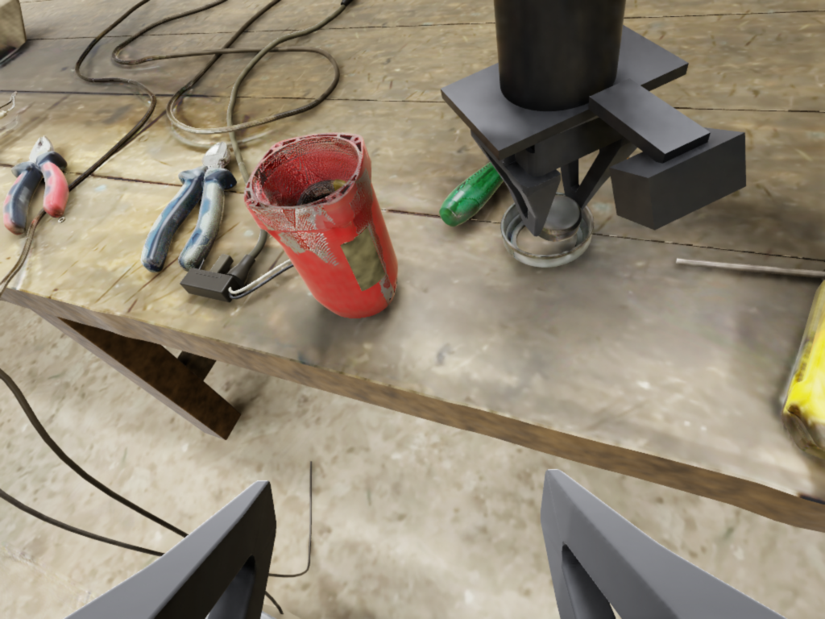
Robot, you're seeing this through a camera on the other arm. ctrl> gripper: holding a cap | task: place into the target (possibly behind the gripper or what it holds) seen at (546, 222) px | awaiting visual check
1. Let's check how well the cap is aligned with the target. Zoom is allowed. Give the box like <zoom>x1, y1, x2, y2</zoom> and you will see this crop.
<zoom>490, 150, 680, 340</zoom>
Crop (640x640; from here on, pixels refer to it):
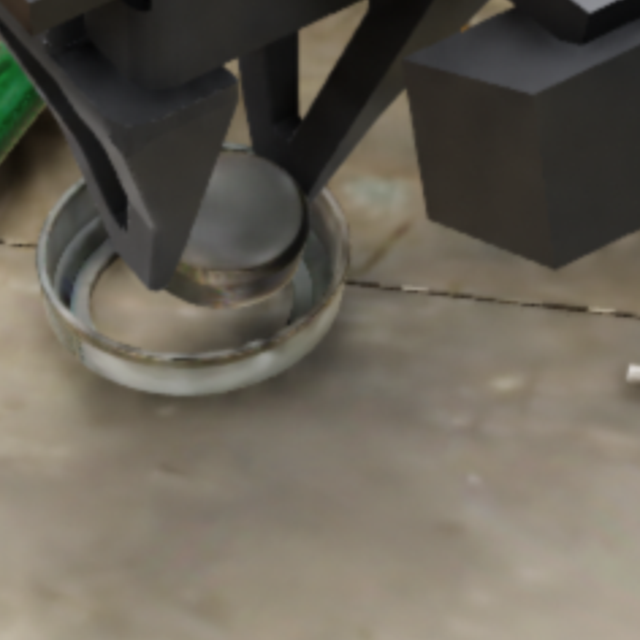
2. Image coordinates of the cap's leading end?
[220, 243]
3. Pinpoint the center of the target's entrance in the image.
[190, 244]
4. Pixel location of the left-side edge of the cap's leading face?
[138, 242]
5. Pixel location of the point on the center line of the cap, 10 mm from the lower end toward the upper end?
[226, 213]
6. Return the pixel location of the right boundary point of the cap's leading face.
[303, 245]
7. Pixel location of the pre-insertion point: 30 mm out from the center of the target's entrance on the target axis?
[191, 132]
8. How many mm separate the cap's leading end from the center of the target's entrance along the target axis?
7.1 mm
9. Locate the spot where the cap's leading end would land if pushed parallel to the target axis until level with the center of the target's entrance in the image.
[219, 269]
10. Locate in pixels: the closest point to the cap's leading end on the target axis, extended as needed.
[190, 218]
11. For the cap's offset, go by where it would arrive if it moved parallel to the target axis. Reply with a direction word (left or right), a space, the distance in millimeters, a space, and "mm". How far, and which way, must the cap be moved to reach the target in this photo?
left 5.9 mm
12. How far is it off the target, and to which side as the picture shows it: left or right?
5.9 mm to the right
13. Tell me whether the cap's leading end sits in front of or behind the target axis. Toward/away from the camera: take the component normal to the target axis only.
In front
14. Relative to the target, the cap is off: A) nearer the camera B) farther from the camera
A
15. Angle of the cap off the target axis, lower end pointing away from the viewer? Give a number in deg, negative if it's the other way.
9
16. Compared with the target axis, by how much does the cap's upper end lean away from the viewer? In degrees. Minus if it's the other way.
-9
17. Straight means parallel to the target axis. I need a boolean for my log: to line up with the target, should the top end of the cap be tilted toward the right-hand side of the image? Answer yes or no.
no
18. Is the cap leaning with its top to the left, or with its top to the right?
Top to the right
